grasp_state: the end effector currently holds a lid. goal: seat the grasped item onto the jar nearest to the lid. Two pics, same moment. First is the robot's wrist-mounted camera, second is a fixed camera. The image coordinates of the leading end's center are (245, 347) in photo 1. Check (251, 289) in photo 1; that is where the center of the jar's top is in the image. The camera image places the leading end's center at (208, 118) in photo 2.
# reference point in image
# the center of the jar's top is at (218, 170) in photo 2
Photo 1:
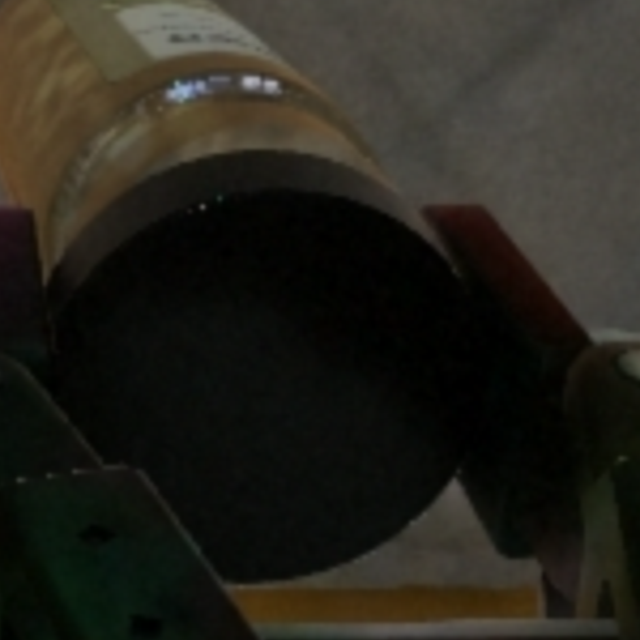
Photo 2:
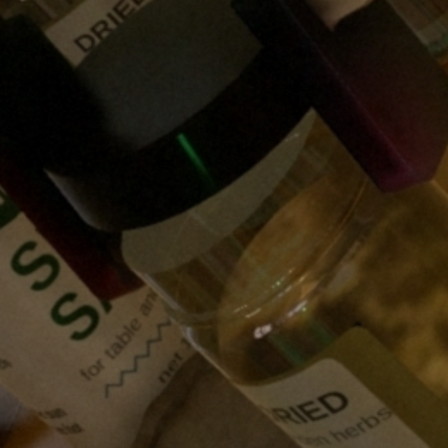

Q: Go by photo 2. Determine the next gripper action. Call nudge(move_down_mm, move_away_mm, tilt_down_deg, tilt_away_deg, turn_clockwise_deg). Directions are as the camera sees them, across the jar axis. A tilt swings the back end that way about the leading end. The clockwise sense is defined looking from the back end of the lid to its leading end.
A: nudge(4.1, -1.9, 7, 1, 0)
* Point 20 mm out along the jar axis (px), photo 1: (313, 372)
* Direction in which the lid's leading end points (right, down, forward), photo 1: [-0.02, -0.39, 0.92]
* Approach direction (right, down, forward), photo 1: [-0.13, -0.34, 0.93]
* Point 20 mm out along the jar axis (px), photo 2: (118, 75)
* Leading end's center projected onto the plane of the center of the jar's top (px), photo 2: (235, 144)
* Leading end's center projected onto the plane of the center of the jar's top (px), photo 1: (231, 325)
